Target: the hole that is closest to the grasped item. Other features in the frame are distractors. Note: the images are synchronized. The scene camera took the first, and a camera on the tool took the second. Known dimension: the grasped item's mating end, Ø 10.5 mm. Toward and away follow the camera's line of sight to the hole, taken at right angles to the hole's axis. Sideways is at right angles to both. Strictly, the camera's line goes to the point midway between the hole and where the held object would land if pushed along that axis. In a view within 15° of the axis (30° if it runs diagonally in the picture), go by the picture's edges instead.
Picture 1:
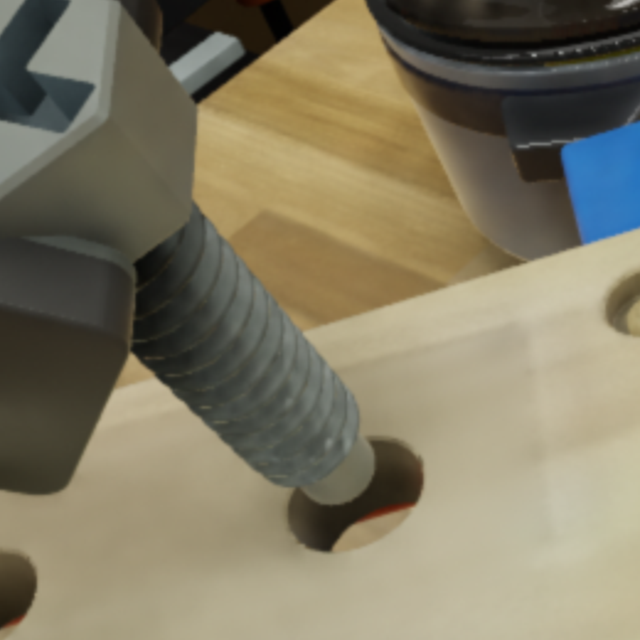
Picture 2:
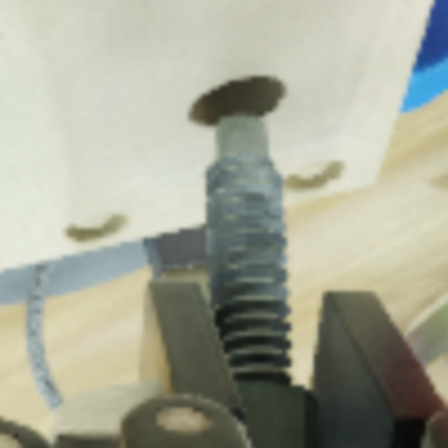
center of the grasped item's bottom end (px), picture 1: (340, 472)
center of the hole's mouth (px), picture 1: (353, 492)
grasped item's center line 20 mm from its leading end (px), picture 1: (237, 360)
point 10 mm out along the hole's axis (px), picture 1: (313, 421)
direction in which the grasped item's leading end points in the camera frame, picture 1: [0.27, 0.43, 0.86]
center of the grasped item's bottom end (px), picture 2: (241, 125)
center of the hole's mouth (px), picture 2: (238, 103)
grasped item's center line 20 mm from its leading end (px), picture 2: (247, 254)
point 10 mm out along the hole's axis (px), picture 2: (257, 165)
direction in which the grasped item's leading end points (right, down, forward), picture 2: [0.06, -0.91, 0.40]
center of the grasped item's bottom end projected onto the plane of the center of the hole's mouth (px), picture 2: (234, 104)
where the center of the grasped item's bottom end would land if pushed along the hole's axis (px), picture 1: (354, 496)
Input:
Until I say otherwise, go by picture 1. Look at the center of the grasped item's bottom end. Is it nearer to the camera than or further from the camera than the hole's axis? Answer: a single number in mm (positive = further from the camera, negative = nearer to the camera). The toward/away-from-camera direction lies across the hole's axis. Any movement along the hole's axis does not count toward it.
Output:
-0.5
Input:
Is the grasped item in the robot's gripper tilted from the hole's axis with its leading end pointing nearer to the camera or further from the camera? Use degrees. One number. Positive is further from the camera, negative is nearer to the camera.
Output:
11.3
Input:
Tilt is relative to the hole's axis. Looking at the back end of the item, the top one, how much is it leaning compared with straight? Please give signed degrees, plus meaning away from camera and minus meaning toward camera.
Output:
-11.3°
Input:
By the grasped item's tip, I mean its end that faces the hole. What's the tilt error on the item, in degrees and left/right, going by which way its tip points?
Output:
7.9° right
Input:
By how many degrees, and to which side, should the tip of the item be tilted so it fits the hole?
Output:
7.9° to the left
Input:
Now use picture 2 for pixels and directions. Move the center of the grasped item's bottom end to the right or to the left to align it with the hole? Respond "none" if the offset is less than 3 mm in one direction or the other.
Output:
none
